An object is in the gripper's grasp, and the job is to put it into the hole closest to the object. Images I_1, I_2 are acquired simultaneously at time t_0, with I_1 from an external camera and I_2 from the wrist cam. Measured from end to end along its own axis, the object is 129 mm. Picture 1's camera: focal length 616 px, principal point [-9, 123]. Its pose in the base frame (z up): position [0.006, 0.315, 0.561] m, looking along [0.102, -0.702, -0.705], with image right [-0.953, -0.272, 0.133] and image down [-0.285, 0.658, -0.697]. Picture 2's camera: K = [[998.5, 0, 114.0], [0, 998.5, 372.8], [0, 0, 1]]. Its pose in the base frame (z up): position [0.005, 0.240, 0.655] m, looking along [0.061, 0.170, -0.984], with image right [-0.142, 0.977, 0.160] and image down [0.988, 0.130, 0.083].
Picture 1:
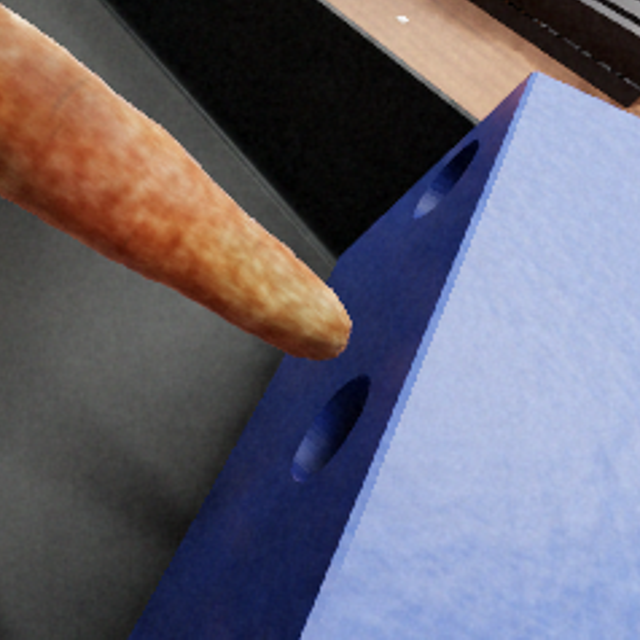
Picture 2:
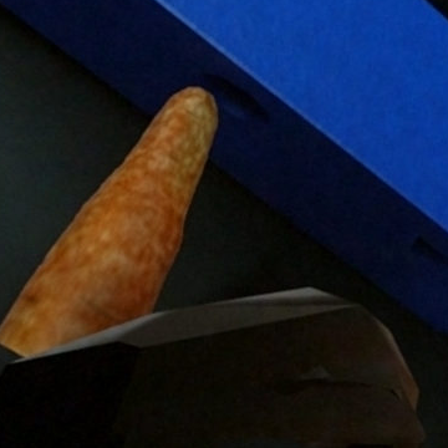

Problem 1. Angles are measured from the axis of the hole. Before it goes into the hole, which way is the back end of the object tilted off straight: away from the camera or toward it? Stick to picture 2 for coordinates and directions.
The back end is tilted 4° toward the camera.
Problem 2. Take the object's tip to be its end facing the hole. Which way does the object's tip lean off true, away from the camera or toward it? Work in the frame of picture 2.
Away
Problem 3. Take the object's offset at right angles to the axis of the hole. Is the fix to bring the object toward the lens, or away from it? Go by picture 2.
Away from the lens, 6.7 mm.
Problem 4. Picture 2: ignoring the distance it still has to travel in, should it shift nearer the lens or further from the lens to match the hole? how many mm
further from the lens, 6.7 mm
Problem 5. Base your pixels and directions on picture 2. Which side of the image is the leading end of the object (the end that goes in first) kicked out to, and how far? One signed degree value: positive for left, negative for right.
5°
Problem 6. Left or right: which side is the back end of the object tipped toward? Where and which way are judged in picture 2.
Right
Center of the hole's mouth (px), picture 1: [329, 427]
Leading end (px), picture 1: [346, 348]
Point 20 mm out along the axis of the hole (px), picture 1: [167, 305]
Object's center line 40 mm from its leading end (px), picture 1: [42, 137]
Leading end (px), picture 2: [205, 89]
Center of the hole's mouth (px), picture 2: [232, 99]
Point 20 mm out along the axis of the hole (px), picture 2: [165, 204]
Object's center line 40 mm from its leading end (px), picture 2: [85, 320]
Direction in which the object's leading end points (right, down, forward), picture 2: [0.46, -0.89, 0.09]
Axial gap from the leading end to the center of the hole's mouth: 3.2 mm
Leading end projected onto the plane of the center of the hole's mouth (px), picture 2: [216, 72]
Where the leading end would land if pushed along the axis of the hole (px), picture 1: [375, 368]
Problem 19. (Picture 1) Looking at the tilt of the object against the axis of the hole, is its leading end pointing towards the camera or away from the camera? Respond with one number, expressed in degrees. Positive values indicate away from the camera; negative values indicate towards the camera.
+7
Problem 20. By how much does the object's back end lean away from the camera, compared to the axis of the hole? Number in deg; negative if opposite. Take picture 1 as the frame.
-7
